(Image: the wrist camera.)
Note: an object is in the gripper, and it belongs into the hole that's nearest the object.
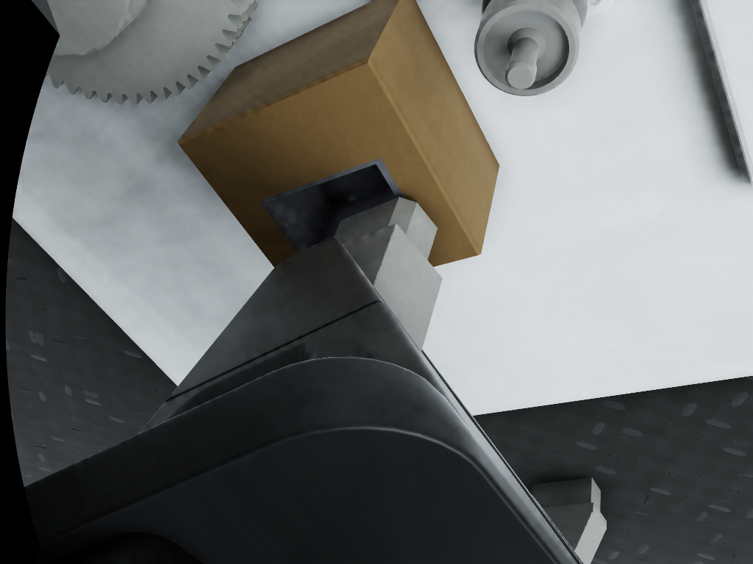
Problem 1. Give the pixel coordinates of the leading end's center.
(383, 226)
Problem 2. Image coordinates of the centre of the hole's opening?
(340, 214)
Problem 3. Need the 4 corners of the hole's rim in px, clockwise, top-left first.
(267, 202), (375, 164), (415, 227), (309, 259)
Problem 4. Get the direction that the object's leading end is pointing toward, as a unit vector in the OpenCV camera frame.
[0.27, -0.72, 0.64]
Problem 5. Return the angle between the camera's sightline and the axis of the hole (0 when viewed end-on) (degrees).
42°
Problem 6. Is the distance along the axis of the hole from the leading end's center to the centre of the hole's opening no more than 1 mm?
Yes
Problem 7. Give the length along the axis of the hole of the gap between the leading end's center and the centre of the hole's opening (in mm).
0.9 mm
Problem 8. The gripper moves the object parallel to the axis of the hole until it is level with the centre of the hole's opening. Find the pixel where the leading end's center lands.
(385, 222)
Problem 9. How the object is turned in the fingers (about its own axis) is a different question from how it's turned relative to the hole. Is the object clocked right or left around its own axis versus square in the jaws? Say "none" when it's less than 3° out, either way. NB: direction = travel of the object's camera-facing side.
Left
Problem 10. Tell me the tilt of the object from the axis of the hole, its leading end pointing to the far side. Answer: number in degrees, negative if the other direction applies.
-5
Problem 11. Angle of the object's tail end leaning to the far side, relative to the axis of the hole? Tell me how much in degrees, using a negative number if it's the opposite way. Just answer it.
5
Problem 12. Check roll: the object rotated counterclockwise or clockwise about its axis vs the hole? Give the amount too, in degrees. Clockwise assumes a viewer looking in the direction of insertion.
Counterclockwise, 7°
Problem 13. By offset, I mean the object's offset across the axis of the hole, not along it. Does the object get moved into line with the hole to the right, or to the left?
left
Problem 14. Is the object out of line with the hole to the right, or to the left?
right
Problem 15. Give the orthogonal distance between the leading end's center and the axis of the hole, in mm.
7.7 mm
